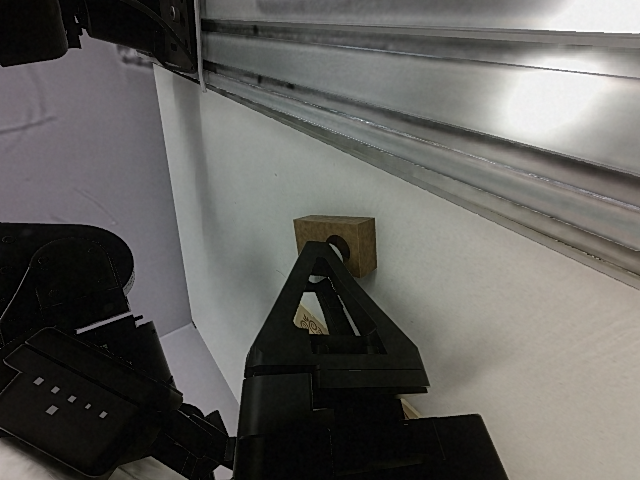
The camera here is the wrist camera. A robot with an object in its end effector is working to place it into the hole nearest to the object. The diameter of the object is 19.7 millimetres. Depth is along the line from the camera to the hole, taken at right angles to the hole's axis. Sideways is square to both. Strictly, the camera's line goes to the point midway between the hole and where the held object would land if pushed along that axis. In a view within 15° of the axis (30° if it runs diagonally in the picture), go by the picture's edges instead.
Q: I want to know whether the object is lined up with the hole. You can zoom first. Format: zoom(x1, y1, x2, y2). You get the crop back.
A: zoom(280, 210, 380, 310)
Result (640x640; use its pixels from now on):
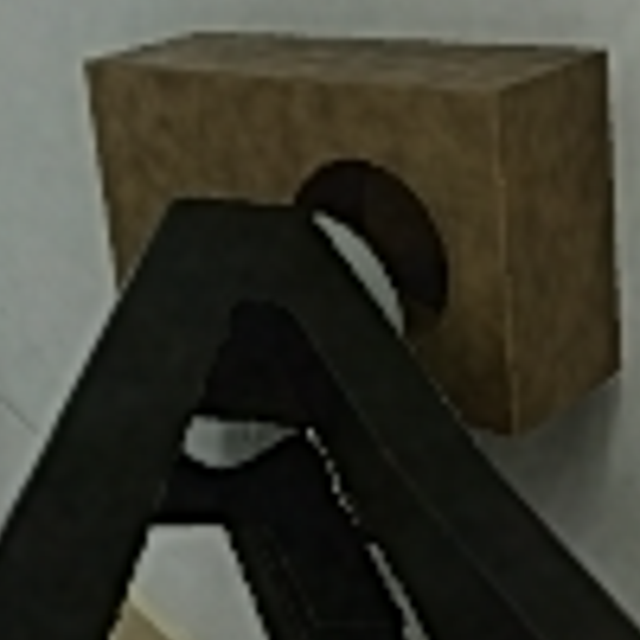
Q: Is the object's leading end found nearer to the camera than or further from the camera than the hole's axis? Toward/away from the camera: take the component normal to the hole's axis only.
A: Further
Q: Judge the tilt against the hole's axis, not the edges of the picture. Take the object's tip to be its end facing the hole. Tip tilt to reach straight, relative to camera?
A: 7° away from the camera.
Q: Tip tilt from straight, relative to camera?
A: 7° toward the camera.
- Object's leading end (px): [336, 300]
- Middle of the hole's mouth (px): [365, 257]
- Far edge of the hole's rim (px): [303, 287]
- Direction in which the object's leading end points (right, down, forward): [0.75, -0.34, 0.57]
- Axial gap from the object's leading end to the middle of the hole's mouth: 2.4 mm
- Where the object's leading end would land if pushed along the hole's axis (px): [351, 293]
